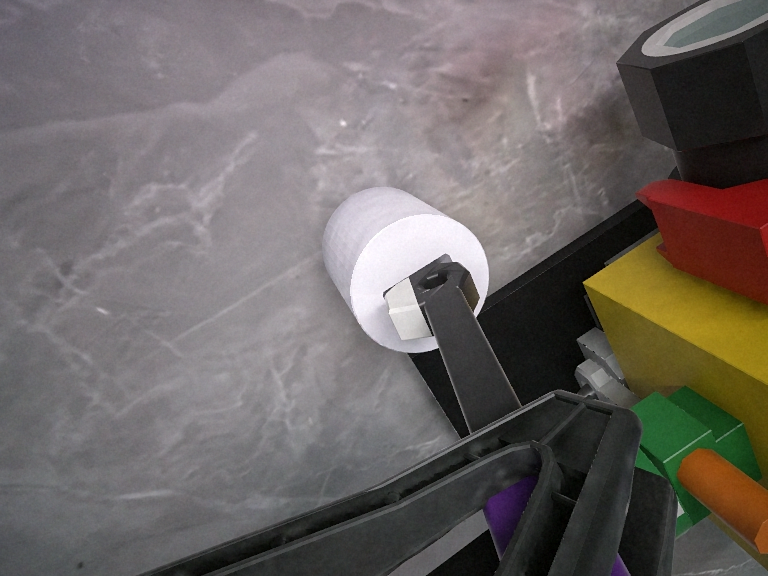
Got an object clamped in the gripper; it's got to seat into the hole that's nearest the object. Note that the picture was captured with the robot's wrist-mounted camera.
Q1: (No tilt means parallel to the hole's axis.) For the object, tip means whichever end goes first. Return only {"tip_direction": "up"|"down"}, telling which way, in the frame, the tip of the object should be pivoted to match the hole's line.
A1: {"tip_direction": "down"}

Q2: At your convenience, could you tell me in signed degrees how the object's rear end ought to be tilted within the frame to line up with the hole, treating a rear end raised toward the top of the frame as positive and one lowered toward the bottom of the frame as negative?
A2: +5°

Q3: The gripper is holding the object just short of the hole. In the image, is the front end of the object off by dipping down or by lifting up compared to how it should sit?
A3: up

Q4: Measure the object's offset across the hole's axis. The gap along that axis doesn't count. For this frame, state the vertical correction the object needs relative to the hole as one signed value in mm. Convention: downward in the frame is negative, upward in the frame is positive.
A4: -6.4 mm

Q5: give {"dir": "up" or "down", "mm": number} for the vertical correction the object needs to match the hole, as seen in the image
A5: {"dir": "down", "mm": 6.4}

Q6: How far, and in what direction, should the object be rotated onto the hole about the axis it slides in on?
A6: 5 degrees counterclockwise

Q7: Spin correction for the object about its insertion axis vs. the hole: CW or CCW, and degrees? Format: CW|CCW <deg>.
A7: CCW 5

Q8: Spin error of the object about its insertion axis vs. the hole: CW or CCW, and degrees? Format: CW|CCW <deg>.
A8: CW 5

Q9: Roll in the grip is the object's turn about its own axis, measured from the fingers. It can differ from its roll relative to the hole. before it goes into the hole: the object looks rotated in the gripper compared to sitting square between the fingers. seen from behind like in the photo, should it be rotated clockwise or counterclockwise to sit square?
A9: counterclockwise

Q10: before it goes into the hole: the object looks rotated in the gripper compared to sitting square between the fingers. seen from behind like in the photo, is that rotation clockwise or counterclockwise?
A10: clockwise

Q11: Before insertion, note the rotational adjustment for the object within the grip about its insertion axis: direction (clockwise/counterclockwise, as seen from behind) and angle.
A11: Counterclockwise, 6°

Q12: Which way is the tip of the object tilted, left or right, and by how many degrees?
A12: Right, 9 degrees

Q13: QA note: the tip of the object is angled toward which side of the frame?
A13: Right

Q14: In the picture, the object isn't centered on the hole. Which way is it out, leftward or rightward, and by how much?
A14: Leftward, 4.3 mm

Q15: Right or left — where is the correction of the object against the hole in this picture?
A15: Right
